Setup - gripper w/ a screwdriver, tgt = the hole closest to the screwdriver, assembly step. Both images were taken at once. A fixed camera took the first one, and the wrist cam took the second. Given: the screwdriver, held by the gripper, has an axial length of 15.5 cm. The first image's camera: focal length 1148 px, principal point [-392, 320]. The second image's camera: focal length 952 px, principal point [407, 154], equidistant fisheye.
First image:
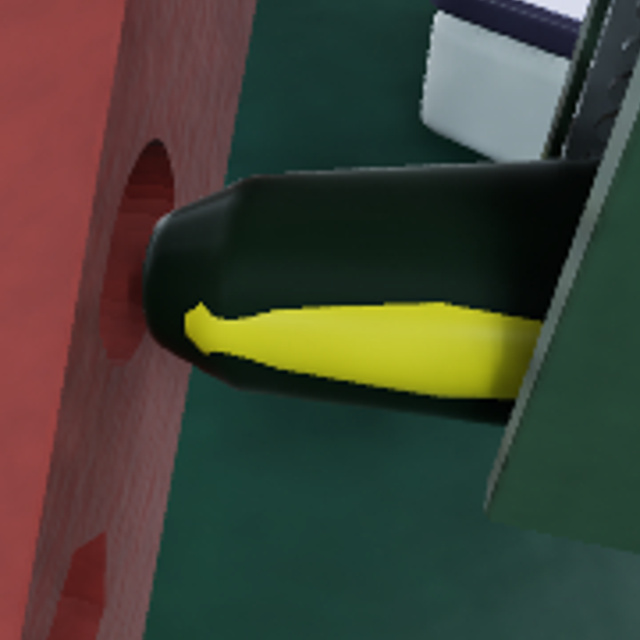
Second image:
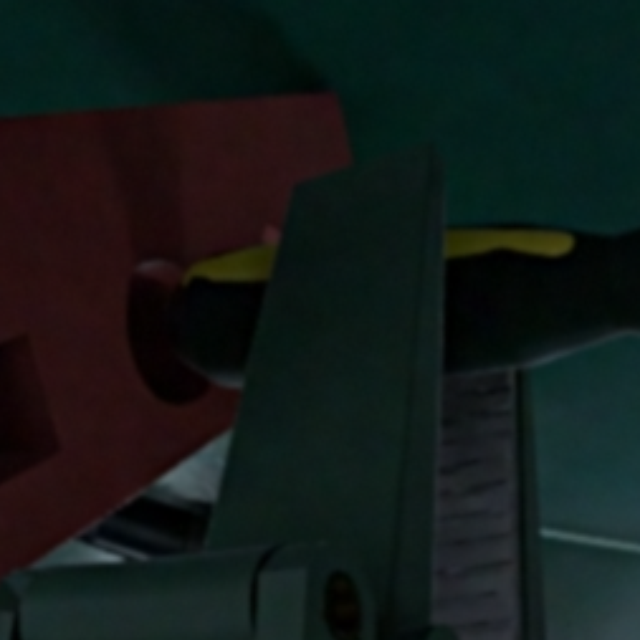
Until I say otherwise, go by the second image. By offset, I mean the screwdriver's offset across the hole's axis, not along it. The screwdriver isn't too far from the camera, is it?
Yes, it is.
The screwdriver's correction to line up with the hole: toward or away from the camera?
Toward
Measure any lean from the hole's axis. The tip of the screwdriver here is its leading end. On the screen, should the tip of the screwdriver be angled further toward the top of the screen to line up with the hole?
No
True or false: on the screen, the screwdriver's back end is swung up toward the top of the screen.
False
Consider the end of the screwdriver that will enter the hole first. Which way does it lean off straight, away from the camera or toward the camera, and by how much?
Away from the camera, 5.0°
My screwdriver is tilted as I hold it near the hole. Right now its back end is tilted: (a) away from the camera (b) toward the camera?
b
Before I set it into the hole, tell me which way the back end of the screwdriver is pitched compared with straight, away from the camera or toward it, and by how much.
Toward the camera by 5.0°
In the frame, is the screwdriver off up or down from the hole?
up
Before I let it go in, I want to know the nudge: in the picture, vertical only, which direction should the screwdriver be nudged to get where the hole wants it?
Down
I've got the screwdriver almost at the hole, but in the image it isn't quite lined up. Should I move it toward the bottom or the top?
bottom
